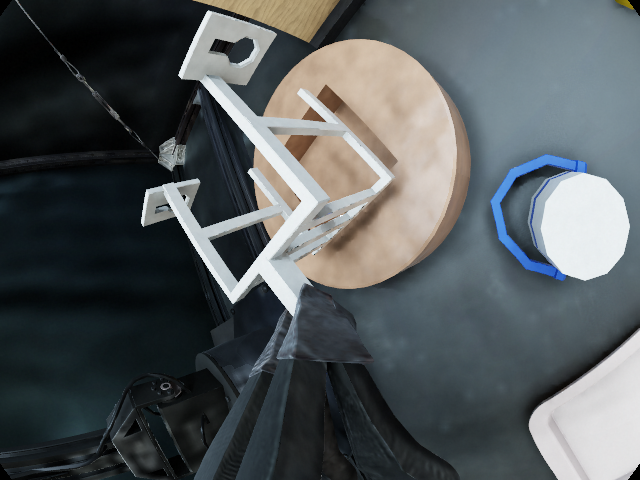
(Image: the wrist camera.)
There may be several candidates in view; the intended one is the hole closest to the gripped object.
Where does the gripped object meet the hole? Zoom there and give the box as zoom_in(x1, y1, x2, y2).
zoom_in(160, 40, 540, 420)
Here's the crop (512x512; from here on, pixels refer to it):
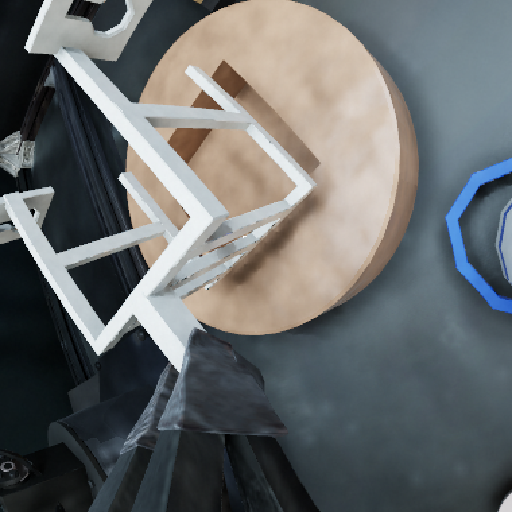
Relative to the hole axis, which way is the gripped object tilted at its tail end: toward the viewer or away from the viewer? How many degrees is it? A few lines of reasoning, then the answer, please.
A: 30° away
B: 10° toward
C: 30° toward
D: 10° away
If it were straight, the gripped object would be seen about 45° from end-on
It's seen about 35° from end-on
Its tail end leans 45 - 35 = 10° toward the viewer, so its leading end points away from the viewer
Final answer: B
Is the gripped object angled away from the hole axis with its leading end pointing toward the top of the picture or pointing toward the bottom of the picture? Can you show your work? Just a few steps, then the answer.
Leading end at x=207, y=178
50 mm back along its center line: x=121, y=194
If it were straight, that would be at x=105, y=173
The difference has a component of 19.2 px toward the bottom of the picture
At about 2.96 px/mm, that's 19.2 / 2.96 = 6.5 mm
Its tail end leans asin(6.5 / 50) = 7° that way, so its leading end points toward the top of the picture
Final answer: up
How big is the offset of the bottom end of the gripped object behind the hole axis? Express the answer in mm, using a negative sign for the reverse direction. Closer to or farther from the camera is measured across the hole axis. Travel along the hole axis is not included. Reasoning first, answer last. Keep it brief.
Leading end at x=207, y=178, hole at x=221, y=161
Gap along the axis ≈ 17.0 mm
Pushed straight in, it lands at x=232, y=180
Its miss has a component of 13.0 px toward the viewer
Scale that way ≈ 1.58 px/mm
Offset = 13.0 / 1.58 = 8.2 mm
Final answer: -8.2
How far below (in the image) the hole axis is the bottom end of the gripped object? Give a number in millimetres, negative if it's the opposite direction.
+8.6
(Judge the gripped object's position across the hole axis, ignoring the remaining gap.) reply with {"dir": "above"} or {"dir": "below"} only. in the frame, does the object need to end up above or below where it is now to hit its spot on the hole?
{"dir": "above"}
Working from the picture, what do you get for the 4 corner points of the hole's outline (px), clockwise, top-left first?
x=223, y=59, x=321, y=163, x=219, y=269, x=154, y=163
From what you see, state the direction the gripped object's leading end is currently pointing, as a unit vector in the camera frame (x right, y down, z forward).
[0.54, -0.30, 0.79]
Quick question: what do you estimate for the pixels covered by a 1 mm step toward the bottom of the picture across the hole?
2.1
